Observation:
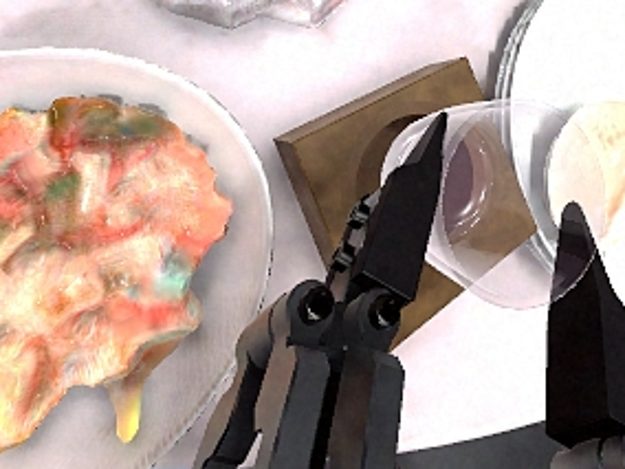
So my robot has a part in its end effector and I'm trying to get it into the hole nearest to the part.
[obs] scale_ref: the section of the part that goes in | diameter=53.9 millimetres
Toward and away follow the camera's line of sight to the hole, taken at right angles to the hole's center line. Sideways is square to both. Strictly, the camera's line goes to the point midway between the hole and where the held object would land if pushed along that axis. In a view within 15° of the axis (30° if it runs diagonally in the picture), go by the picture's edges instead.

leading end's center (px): (439, 177)
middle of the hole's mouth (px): (418, 179)
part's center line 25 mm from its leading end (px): (464, 183)
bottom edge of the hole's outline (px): (401, 250)
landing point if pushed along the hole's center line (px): (419, 173)
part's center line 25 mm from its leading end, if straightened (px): (471, 184)

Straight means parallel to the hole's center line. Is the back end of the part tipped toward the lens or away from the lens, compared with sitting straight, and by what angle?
Toward the lens, 6°
